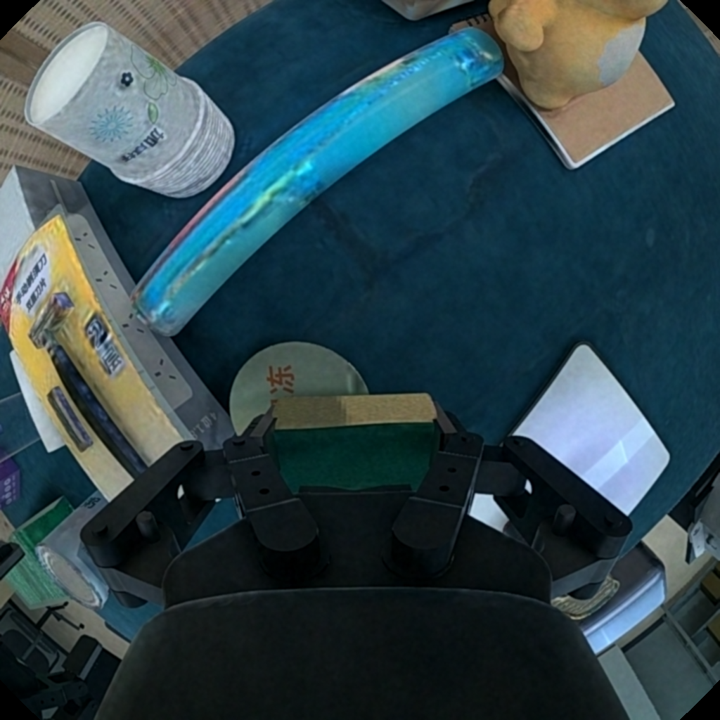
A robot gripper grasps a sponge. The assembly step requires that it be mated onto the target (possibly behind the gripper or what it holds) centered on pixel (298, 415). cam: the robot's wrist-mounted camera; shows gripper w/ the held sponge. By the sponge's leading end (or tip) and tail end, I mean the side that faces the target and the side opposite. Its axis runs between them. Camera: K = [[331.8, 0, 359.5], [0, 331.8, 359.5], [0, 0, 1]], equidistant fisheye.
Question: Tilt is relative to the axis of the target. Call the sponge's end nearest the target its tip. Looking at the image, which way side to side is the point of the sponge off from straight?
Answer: Left
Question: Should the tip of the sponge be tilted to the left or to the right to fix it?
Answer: The tip should be tilted to the right.
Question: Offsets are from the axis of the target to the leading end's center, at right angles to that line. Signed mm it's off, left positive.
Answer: -39 mm
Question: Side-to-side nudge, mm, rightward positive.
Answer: -39 mm
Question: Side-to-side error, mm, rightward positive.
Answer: 39 mm
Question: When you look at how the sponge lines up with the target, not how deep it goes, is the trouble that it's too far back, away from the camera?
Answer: Yes
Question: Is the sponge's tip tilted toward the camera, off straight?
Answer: Yes.
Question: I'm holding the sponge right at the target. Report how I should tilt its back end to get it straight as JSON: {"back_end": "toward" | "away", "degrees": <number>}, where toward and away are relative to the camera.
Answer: {"back_end": "toward", "degrees": 12}
